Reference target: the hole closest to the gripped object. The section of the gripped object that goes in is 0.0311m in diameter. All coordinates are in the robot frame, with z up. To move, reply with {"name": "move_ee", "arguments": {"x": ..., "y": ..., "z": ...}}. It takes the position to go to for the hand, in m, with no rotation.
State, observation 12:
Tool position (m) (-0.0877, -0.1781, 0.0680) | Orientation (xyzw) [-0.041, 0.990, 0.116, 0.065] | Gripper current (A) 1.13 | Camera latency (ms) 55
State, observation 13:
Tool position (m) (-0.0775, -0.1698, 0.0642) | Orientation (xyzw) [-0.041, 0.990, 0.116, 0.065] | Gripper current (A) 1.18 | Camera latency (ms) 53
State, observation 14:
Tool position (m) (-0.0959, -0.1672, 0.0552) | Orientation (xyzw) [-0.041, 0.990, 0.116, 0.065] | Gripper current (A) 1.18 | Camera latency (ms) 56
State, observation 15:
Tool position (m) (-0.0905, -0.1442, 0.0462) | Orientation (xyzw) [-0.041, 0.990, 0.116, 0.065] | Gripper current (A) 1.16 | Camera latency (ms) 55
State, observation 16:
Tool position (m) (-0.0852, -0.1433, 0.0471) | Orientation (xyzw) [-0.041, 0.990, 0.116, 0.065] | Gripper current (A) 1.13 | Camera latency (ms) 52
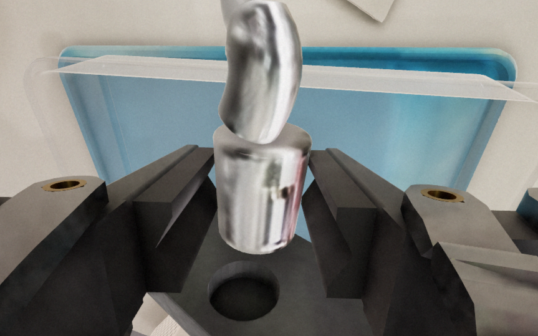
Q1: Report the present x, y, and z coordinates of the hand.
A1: (-0.0852, -0.1433, 0.0471)
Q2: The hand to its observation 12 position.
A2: {"name": "move_ee", "arguments": {"x": -0.0877, "y": -0.1781, "z": 0.0680}}
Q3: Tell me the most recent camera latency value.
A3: 52 ms
